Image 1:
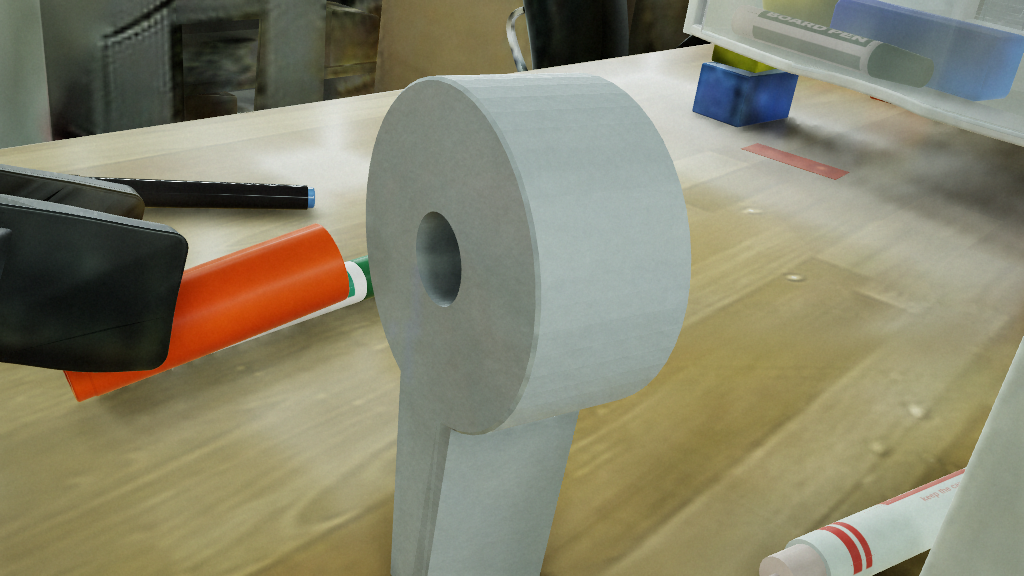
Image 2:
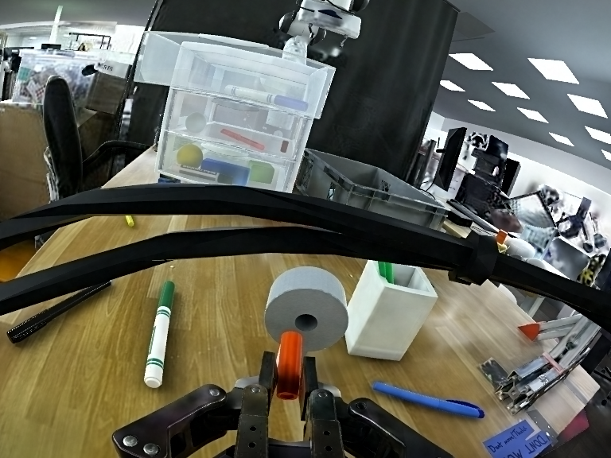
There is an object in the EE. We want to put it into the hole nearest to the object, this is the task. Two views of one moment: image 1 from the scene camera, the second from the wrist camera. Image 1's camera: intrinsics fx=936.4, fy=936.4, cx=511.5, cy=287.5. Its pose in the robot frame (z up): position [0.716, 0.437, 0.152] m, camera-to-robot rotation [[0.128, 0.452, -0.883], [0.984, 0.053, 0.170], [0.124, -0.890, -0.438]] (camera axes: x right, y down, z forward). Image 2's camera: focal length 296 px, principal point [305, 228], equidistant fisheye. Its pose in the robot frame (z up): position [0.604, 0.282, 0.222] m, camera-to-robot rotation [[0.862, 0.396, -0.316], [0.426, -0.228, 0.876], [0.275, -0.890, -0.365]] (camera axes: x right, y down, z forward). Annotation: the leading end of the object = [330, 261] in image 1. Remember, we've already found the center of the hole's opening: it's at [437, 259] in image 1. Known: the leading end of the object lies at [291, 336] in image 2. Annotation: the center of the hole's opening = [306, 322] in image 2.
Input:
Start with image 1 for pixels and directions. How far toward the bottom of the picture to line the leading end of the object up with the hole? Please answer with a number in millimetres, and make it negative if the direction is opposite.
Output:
+2.1

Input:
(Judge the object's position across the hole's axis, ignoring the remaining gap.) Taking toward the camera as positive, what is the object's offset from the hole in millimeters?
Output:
-9.4 mm

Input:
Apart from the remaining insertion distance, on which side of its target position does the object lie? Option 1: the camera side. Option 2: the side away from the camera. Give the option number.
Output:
2

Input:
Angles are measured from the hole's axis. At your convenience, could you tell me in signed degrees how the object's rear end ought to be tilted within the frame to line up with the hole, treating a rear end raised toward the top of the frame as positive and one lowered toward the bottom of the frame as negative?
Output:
+13°

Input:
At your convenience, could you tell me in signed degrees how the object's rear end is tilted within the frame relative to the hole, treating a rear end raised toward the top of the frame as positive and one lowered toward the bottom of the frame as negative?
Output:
-13°

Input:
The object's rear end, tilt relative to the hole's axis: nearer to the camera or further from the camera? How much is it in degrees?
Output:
3° further

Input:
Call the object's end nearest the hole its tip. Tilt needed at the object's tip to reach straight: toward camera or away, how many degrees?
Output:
Away, 3°
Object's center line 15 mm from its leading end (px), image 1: [250, 291]
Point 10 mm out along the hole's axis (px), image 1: [386, 266]
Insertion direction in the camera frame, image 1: [0.84, -0.14, 0.52]
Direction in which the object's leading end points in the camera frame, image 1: [0.82, -0.36, 0.45]
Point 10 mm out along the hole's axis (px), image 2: [305, 331]
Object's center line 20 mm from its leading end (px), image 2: [289, 361]
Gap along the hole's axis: 16.3 mm
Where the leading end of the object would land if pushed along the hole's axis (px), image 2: [293, 322]
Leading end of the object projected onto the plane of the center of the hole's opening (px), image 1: [413, 250]

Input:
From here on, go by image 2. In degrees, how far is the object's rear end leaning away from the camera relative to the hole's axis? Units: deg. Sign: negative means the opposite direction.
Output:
+13

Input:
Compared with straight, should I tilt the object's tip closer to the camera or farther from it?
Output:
Farther from the camera.

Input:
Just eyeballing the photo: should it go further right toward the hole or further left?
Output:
It should go further right.

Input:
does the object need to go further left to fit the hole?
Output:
no
